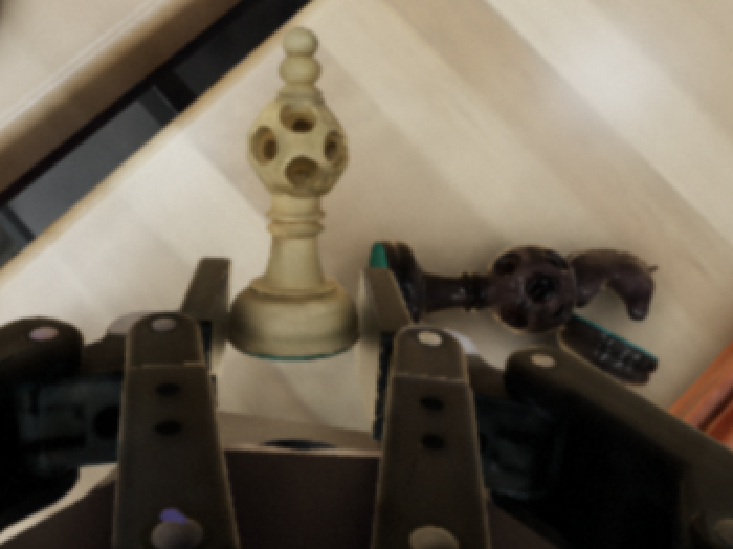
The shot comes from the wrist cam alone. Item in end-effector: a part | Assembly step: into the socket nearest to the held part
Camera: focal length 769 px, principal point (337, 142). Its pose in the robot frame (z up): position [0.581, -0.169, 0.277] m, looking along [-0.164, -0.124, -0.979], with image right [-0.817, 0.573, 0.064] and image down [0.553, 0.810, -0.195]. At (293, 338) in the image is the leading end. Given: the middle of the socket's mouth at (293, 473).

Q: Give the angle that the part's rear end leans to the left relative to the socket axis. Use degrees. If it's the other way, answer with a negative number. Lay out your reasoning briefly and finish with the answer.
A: Leading end at (293, 338)
50 mm back along its center line: (295, 110)
If it were straight, that would be at (297, 110)
The difference has a component of 1.4 px to the left
At about 4.7 px/mm, that's 1.4 / 4.7 = 0.3 mm
Its rear end leans asin(0.3 / 50) = 0° that way
=> 0
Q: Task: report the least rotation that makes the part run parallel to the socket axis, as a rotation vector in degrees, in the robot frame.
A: [0, 0, 0]
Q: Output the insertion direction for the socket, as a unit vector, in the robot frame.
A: [0.55, 0.78, -0.28]
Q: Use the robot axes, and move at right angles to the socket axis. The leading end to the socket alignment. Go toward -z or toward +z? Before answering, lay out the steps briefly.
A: Move to the right ≈ 0.5 mm, along [-0.81, 0.58, 0.01]
Move away from the viewer ≈ -3.9 mm, along [-0.17, -0.22, -0.96]
z: 0.5 × 0.01 + -3.9 × -0.96 = 3.7 mm
=> +z
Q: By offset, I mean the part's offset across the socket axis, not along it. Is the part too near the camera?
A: No
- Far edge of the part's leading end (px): (293, 317)
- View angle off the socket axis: 62°
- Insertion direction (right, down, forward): [-0.02, 1.00, 0.08]
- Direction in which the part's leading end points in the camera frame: [-0.02, 1.00, 0.09]
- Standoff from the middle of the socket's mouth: 28.5 mm
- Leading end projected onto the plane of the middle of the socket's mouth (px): (291, 464)
